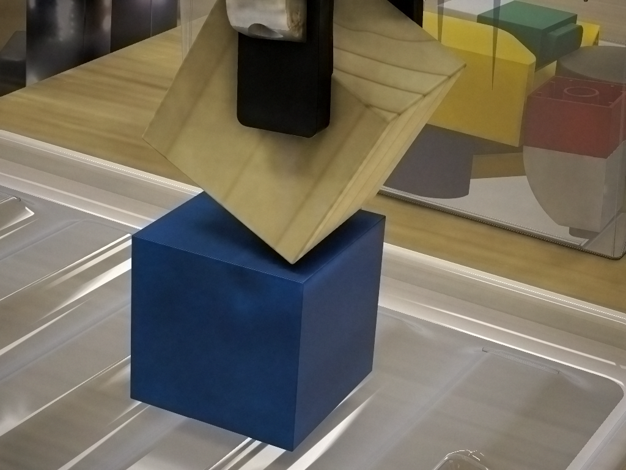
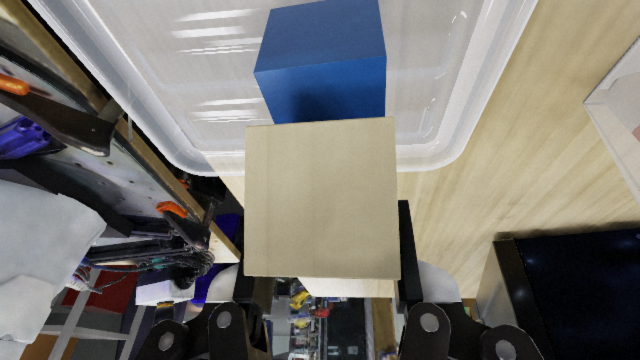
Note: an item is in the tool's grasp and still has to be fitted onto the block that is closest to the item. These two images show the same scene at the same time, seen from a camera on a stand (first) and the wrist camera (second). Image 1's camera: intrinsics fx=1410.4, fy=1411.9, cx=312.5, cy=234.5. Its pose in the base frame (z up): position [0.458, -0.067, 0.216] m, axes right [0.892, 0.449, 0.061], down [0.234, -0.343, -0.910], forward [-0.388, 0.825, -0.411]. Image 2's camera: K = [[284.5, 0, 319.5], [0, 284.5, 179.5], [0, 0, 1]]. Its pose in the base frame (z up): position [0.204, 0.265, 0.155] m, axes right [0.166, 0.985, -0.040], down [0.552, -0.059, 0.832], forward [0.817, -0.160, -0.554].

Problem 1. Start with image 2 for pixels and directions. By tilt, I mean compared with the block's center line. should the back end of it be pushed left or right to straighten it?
left

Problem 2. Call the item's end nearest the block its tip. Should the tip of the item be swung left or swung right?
It should be swung right.

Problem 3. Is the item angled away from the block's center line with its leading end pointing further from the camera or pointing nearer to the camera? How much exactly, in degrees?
28° nearer

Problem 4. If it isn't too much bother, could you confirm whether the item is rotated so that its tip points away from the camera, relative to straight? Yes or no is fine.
No

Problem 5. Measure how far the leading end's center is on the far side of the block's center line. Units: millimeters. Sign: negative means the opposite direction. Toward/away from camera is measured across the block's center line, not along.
-1

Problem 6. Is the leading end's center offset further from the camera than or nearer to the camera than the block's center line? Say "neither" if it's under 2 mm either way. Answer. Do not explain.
neither
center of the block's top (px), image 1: (262, 224)
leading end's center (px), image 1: (262, 169)
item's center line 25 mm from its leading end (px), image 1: (304, 101)
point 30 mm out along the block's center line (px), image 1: (267, 122)
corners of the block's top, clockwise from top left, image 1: (129, 235), (227, 174), (387, 215), (303, 283)
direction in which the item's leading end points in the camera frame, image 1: [-0.46, 0.68, 0.57]
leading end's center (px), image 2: (327, 139)
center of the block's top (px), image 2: (327, 114)
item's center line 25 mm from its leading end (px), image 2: (328, 198)
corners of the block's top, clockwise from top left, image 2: (251, 72), (387, 54), (384, 147), (286, 155)
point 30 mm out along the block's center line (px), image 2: (325, 168)
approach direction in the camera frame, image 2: [0.04, -0.83, 0.55]
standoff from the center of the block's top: 16 mm
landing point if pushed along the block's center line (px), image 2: (328, 112)
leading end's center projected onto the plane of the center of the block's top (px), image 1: (259, 222)

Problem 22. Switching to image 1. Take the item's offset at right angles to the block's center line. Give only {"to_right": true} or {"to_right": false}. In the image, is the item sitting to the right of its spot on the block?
{"to_right": false}

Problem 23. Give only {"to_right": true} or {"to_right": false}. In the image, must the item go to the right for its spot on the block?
{"to_right": true}
